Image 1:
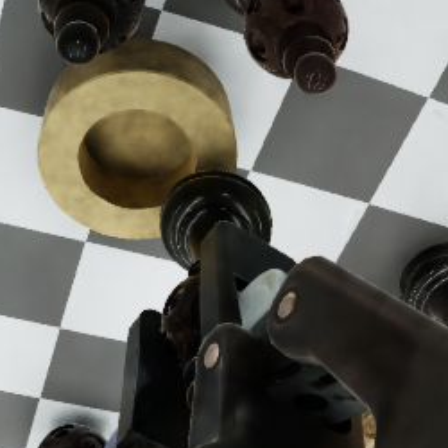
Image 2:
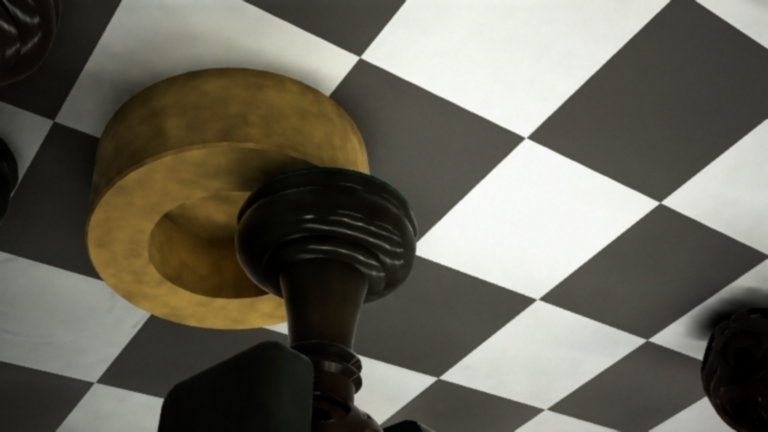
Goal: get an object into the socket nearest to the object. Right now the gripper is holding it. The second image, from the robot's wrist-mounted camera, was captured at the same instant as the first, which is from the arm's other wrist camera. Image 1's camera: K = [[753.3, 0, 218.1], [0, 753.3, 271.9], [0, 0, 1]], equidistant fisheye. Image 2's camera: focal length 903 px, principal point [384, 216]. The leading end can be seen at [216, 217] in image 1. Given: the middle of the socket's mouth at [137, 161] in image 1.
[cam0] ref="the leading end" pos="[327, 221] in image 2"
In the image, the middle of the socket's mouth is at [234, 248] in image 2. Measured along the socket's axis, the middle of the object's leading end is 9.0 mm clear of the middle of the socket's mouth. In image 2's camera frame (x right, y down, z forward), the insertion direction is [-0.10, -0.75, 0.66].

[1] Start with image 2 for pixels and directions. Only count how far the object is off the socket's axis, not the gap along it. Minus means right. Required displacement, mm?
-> 15.9 mm
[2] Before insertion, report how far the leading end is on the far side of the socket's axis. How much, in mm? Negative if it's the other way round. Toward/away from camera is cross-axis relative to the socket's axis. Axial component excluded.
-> -16.8
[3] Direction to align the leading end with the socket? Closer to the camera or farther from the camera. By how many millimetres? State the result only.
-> 16.8 mm farther
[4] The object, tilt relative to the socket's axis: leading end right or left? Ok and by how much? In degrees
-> 8° right
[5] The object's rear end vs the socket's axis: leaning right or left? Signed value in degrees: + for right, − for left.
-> -8
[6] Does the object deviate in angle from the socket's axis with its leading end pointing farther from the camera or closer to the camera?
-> Closer
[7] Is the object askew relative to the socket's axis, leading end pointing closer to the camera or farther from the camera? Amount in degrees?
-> 4° closer
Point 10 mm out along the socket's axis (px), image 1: [136, 183]
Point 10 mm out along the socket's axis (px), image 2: [234, 293]
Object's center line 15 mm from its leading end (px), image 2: [320, 299]
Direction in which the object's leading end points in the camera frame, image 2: [0.03, -0.79, 0.62]
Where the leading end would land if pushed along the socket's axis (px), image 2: [324, 181]
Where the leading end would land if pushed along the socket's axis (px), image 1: [214, 196]
